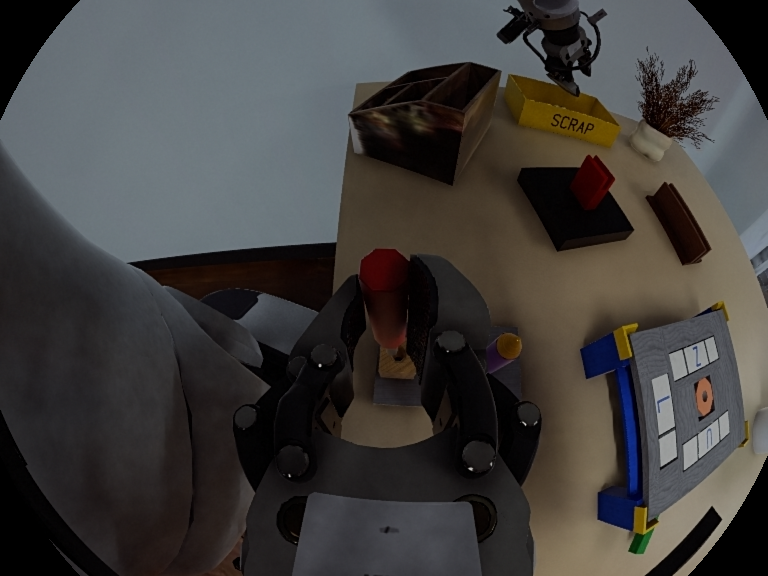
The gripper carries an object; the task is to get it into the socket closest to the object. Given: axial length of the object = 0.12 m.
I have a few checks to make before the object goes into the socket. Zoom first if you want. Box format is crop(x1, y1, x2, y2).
crop(350, 300, 450, 400)
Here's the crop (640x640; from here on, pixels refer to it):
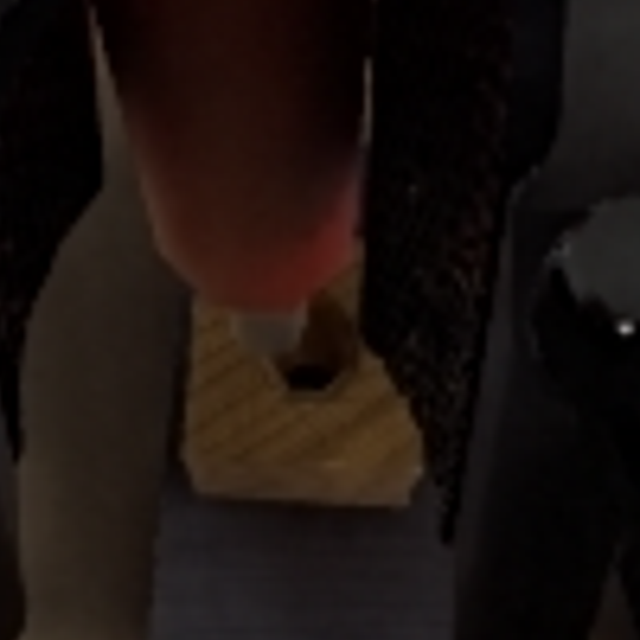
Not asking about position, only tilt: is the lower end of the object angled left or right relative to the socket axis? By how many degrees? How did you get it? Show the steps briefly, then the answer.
Lower end at (267, 322)
50 mm back along its center line: (255, 189)
If it were straight, that would be at (257, 189)
The difference has a component of 2.7 px left
At about 11.19 px/mm, that's 2.7 / 11.19 = 0.2 mm
Its back end leans asin(0.2 / 50) = 0° that way
=> 0°
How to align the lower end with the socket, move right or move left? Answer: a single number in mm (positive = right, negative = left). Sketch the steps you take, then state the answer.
Lower end at (267, 322), socket at (309, 347)
Gap along the axis ≈ 23.6 mm
Pushed straight in, it lands at (270, 365)
Its miss has a component of 39.1 px left
Scale that way ≈ 7.87 px/mm
Offset = 39.1 / 7.87 = 5.0 mm
=> 5.0
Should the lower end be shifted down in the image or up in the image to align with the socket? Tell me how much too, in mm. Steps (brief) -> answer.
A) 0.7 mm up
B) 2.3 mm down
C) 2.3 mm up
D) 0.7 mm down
Lower end at (267, 322), socket at (309, 347)
Gap along the axis ≈ 23.6 mm
Pushed straight in, it lands at (270, 365)
Its miss has a component of 17.4 px down in the image
Scale that way ≈ 7.6 px/mm
Offset = 17.4 / 7.6 = 2.3 mm
=> C
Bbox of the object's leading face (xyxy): [230, 286, 303, 357]
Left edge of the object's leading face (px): (230, 322)
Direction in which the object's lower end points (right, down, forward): [0.05, 0.44, 0.90]
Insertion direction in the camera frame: [0.04, 0.44, 0.90]
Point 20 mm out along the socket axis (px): (310, 309)
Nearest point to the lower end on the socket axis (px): (310, 302)
